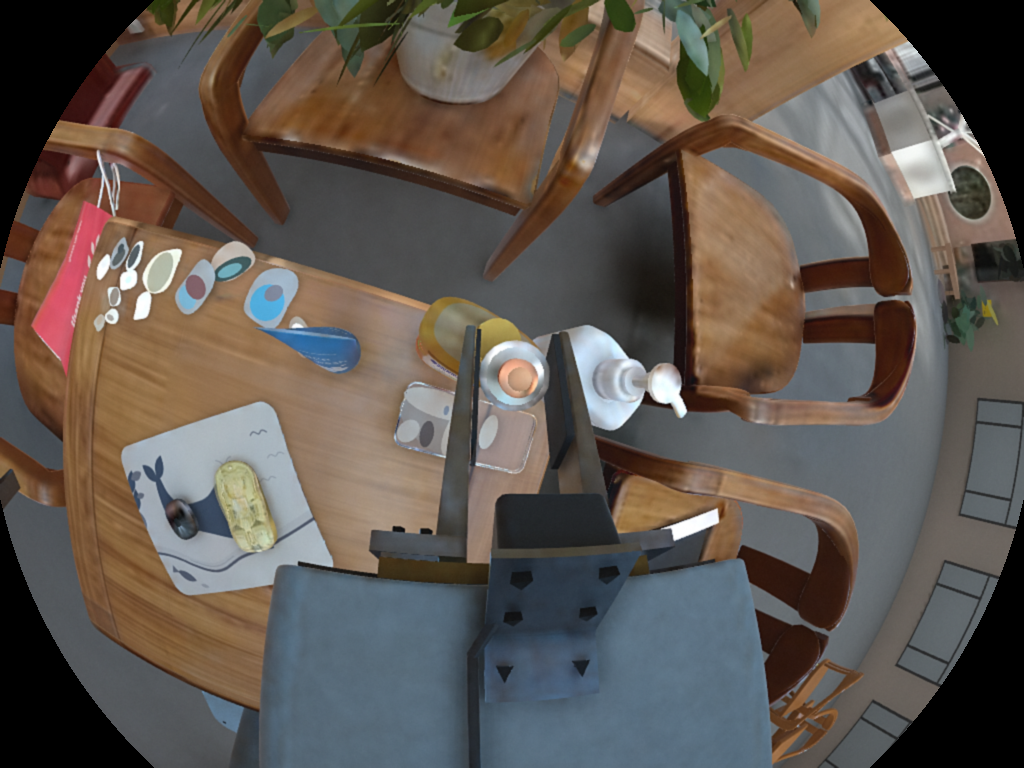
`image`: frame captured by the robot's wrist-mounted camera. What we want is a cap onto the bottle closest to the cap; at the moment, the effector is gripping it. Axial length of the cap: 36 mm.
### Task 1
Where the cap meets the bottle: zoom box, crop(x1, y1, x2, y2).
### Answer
crop(370, 260, 570, 460)
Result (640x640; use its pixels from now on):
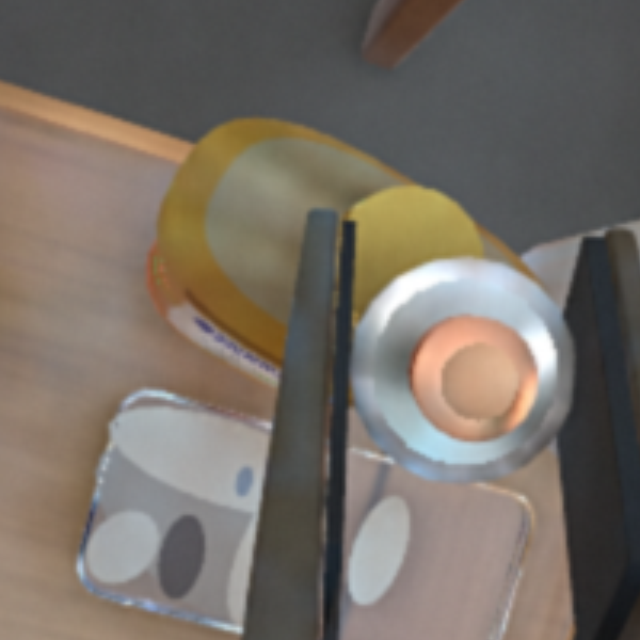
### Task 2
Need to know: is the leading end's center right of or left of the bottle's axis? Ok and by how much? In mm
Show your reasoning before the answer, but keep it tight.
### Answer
Leading end at x=453, y=364, bottle at x=411, y=261
Gap along the axis ≈ 15.6 mm
Pushed straight on, it lands at x=426, y=362
Its miss has a component of 15.7 px right
Scale that way ≈ 5.96 px/mm
Offset = 15.7 / 5.96 = 2.6 mm
=> 2.6 mm right
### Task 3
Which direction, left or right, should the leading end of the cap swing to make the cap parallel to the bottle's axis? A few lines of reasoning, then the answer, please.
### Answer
Leading end at x=453, y=364
30 mm back along its center line: x=474, y=378
If it were straight, that would be at x=520, y=368
The difference has a component of 44.5 px left
At about 7.61 px/mm, that's 44.5 / 7.61 = 5.8 mm
Its rear end leans asin(5.8 / 30) = 11° that way, so its leading end points right
=> left
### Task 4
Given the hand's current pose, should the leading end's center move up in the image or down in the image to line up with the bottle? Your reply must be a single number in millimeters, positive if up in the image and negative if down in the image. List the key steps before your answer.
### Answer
Leading end at x=453, y=364, bottle at x=411, y=261
Gap along the axis ≈ 15.6 mm
Pushed straight on, it lands at x=426, y=362
Its miss has a component of 100.3 px down in the image
Scale that way ≈ 6.15 px/mm
Offset = 100.3 / 6.15 = 16.3 mm
=> 16.3
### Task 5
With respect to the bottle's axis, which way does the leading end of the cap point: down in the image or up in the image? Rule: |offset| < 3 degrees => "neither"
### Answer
neither
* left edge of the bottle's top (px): x=335, y=260
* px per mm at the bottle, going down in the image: 6.1
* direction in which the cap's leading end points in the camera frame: [-0.09, -0.09, 0.99]
